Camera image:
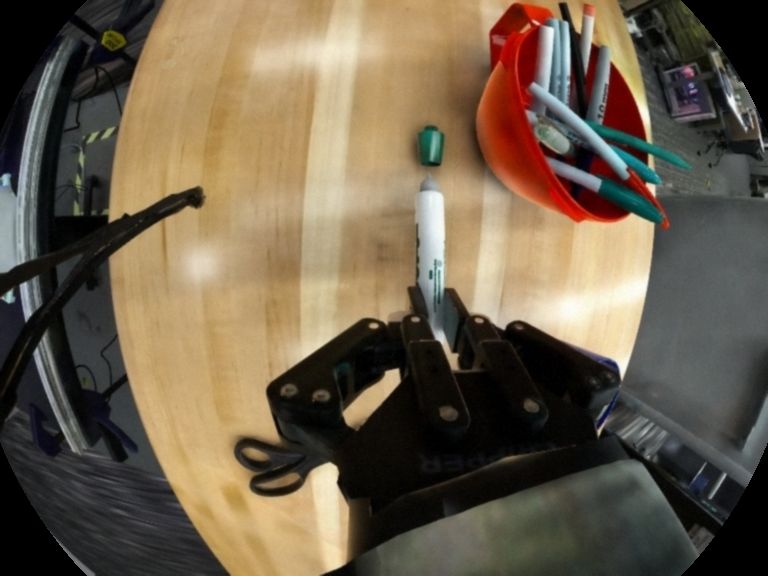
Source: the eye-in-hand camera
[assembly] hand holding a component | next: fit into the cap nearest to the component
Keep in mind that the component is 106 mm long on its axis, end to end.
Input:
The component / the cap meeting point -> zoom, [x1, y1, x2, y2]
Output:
[370, 120, 490, 240]
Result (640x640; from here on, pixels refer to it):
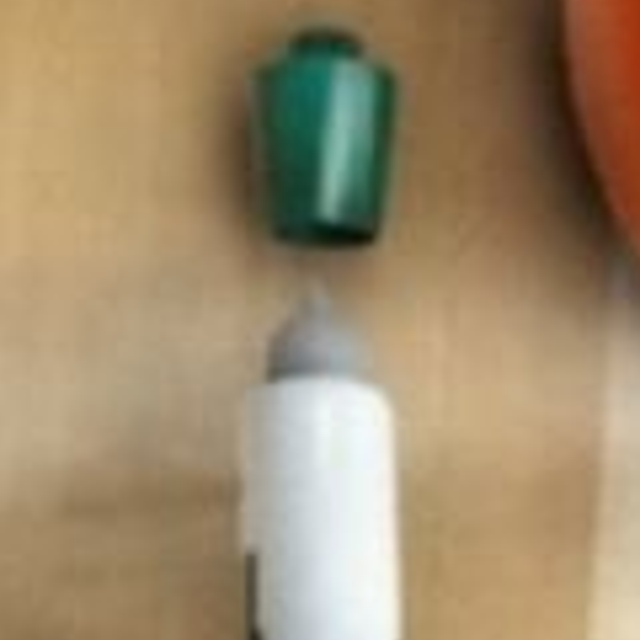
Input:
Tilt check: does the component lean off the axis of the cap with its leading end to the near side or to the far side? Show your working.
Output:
If it were straight, the component would be seen about 78° from end-on
It's seen about 65° from end-on
Its tail end leans 78 - 65 = 13° to the near side, so its leading end points to the far side
Answer: Far side
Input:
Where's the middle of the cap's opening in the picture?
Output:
[322, 235]
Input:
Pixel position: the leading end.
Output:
[314, 285]
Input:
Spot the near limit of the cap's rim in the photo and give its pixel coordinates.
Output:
[322, 223]
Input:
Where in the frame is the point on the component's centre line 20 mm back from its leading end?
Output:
[318, 440]
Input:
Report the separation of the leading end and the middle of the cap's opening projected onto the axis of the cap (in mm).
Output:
9.6 mm
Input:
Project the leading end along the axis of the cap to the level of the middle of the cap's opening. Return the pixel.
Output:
[315, 208]
